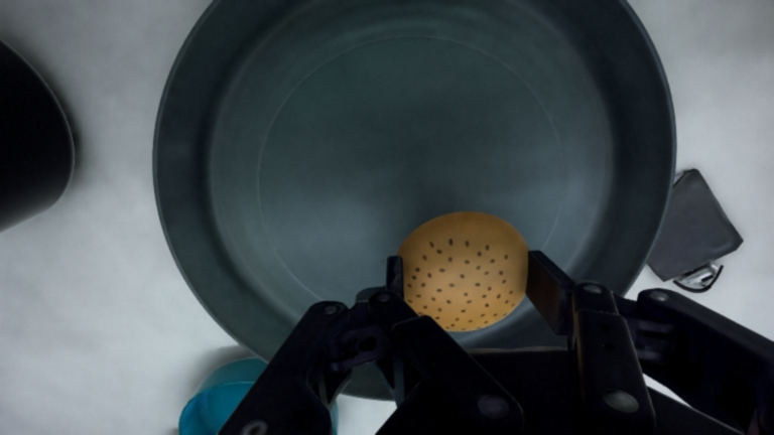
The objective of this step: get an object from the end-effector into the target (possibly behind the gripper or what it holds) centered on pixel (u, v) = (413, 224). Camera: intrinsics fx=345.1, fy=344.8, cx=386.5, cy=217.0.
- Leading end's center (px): x=459, y=268
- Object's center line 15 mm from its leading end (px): x=466, y=286
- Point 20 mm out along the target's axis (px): x=417, y=242
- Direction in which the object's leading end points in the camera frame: [-0.03, -0.45, 0.89]
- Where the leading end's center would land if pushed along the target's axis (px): x=457, y=262
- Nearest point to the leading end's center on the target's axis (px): x=414, y=228
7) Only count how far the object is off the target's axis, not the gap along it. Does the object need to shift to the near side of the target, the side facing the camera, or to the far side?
near
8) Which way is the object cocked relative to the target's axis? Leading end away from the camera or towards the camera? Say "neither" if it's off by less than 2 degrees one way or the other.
Towards
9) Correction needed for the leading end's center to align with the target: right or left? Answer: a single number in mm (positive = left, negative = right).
16
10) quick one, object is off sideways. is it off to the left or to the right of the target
to the right
